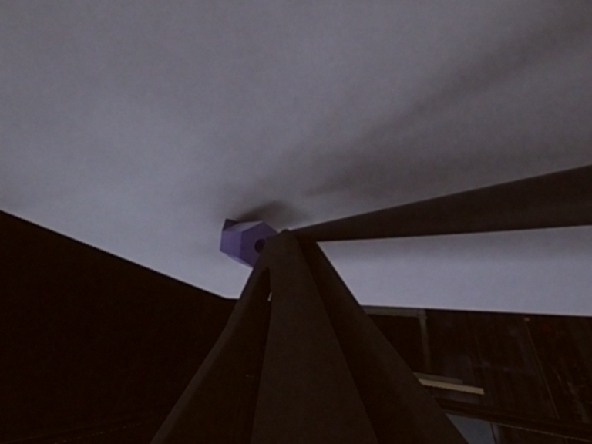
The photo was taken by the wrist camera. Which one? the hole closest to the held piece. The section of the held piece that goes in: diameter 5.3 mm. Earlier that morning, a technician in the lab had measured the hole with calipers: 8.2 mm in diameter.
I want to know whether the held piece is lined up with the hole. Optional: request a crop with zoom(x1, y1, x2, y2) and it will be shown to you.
zoom(200, 160, 300, 260)
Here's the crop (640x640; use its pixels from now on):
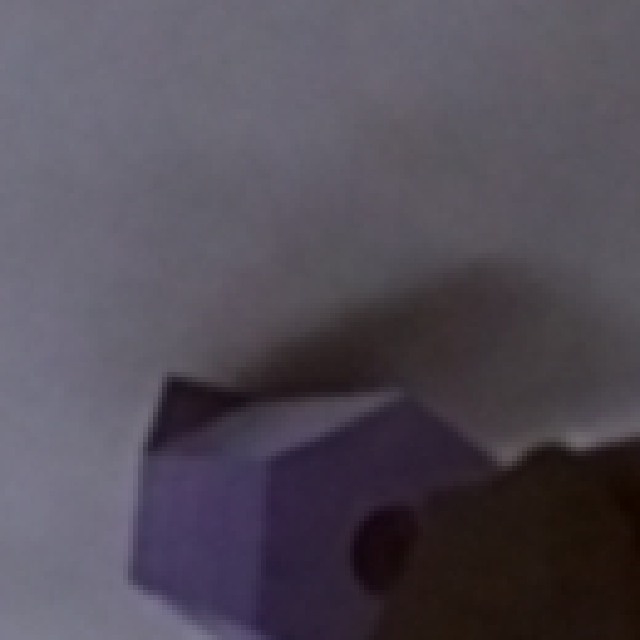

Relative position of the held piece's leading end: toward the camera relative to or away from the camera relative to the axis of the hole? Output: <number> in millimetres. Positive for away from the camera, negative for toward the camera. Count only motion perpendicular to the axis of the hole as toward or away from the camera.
-4.3

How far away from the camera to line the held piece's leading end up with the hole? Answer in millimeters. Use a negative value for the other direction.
+4.3

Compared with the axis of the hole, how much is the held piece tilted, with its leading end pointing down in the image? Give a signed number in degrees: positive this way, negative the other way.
+5.5
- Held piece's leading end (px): (436, 511)
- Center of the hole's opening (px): (396, 552)
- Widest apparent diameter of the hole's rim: 101 px
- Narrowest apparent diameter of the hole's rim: 92 px
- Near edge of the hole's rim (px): (350, 546)
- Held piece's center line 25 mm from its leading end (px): (608, 487)
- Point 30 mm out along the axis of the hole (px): (566, 583)
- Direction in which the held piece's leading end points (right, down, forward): [-0.50, 0.12, 0.86]
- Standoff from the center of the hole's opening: 16.9 mm
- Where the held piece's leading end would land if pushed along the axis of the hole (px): (355, 502)
